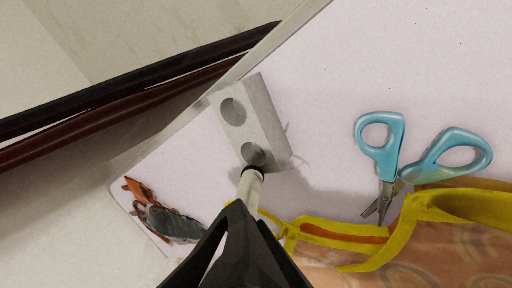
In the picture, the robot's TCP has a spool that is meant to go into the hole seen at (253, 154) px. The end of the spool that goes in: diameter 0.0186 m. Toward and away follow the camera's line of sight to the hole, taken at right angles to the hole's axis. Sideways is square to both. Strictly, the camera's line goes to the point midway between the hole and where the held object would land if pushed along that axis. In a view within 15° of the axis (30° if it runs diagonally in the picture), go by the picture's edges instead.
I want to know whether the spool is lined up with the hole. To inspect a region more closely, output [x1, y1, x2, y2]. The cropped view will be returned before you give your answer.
[180, 120, 290, 230]
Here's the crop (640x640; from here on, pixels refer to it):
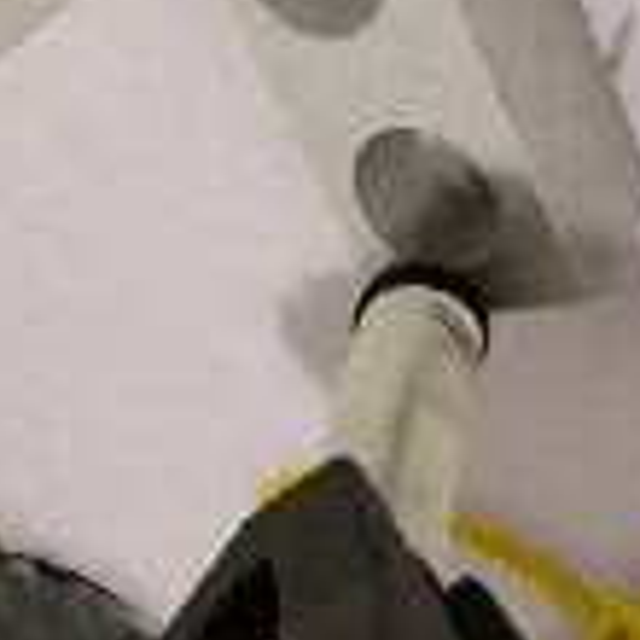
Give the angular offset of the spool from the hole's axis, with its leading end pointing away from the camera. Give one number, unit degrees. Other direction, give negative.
14
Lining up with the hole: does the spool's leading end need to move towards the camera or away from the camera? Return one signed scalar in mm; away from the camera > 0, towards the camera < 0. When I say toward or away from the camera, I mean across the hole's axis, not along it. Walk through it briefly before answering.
Leading end at (424, 315), hole at (424, 201)
Gap along the axis ≈ 5.4 mm
Pushed straight in, it lands at (442, 293)
Its miss has a component of 59.4 px away from the camera
Scale that way ≈ 5.13 px/mm
Offset = 59.4 / 5.13 = 11.6 mm
So: -11.6
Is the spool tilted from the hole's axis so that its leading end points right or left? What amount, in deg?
Left, 15°
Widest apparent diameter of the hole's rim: 168 px
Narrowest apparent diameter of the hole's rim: 120 px
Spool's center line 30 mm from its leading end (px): (391, 471)
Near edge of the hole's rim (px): (464, 151)
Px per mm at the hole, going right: 7.5
